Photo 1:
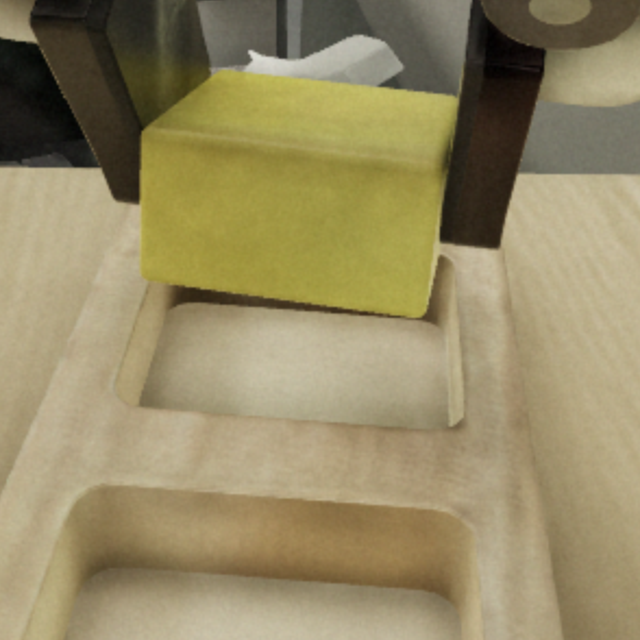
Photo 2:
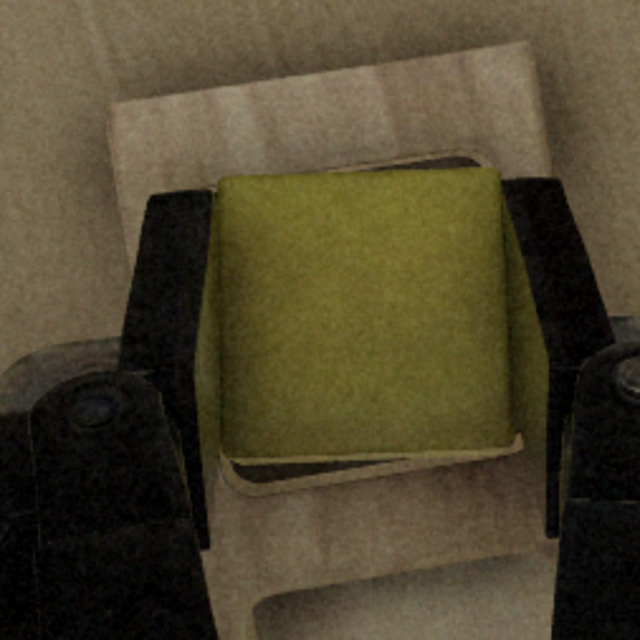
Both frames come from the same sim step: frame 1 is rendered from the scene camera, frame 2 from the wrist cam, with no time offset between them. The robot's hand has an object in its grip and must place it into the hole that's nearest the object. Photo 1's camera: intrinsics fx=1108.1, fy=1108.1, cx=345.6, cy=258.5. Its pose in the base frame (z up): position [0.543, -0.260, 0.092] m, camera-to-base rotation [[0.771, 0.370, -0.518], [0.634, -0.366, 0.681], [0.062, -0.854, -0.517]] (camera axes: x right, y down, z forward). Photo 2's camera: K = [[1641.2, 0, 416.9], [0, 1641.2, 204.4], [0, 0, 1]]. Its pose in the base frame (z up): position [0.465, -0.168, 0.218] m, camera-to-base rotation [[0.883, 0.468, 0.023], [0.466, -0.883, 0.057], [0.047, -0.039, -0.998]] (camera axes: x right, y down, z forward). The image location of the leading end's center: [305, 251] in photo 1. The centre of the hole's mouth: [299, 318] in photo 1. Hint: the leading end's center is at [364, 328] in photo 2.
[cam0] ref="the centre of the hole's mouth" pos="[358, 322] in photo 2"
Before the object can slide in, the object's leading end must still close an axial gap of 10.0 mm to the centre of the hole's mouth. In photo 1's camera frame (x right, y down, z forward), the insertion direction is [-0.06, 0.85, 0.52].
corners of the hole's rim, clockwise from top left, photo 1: [168, 229], [454, 251], [466, 432], [102, 403]
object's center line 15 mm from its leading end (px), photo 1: [314, 129]
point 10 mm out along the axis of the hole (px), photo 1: [302, 249]
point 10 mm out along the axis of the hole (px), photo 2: [359, 324]
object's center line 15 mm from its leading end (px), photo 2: [364, 311]
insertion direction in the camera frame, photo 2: [-0.05, 0.04, 1.00]
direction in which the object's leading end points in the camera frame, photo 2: [-0.03, 0.20, 0.98]
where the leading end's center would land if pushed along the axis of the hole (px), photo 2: [363, 325]
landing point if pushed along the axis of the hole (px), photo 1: [302, 321]
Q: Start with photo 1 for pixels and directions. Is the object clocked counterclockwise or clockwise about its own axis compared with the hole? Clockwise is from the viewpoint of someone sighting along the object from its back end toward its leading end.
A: clockwise
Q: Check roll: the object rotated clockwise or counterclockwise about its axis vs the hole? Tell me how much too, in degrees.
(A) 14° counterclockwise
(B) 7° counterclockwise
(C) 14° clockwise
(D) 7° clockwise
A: D
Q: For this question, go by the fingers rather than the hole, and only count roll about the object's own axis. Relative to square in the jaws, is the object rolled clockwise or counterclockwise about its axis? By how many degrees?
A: clockwise, 1°
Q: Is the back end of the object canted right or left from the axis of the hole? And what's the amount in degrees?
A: right, 1°
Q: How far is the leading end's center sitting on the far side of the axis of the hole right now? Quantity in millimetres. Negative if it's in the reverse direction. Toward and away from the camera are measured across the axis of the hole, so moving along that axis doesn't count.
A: -0.5
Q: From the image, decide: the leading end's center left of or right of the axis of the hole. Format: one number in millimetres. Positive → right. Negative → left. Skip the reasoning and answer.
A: 0.4
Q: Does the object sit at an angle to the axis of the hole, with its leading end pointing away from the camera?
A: no
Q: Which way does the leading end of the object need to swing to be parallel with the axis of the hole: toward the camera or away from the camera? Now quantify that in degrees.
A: away, 9°
